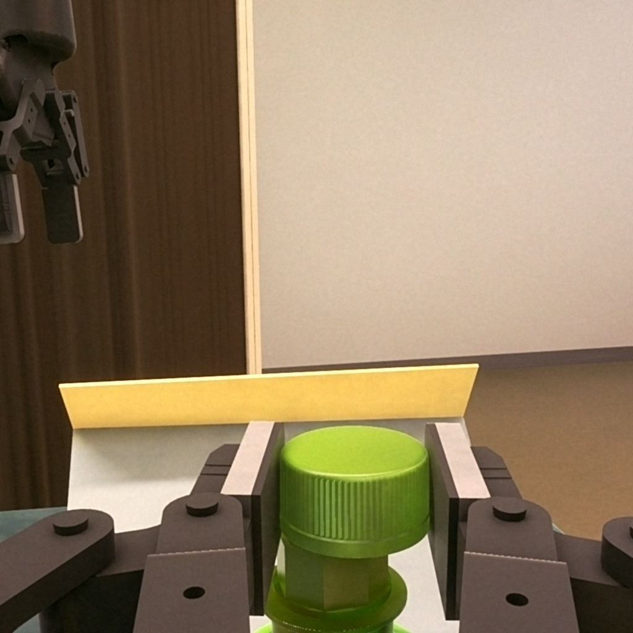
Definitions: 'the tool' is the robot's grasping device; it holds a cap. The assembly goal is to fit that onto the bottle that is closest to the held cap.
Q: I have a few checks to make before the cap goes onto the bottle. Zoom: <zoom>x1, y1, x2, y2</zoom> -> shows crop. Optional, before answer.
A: <zoom>270, 363, 540, 633</zoom>
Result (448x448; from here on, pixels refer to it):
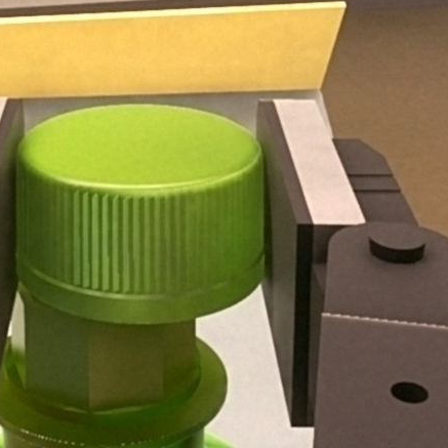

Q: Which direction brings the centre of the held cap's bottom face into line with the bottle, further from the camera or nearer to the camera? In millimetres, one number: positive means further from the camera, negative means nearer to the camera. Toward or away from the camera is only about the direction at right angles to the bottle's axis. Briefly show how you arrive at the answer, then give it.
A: Leading end at [139, 264], bottle at [102, 277]
Gap along the axis ≈ 7.9 mm
Pushed straight on, it lands at [139, 323]
Its miss has a component of 45.9 px nearer to the camera
Scale that way ≈ 3.73 px/mm
Offset = 45.9 / 3.73 = 12.3 mm
So: 12.3

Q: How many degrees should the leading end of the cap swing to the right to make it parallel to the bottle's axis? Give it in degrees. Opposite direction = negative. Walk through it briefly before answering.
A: Leading end at [139, 264]
10 mm back along its center line: [139, 186]
If it were straight, that would be at [139, 186]
The difference has a component of 0.2 px to the left
At about 8.29 px/mm, that's 0.2 / 8.29 = 0.0 mm
Its rear end leans asin(0.0 / 10) = 0° that way
So: 0

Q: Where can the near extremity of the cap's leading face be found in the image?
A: [142, 324]

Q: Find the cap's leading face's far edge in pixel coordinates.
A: [137, 214]

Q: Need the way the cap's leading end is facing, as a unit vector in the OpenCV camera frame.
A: [0.01, 0.98, 0.18]

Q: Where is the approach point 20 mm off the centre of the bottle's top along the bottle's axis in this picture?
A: [101, 134]
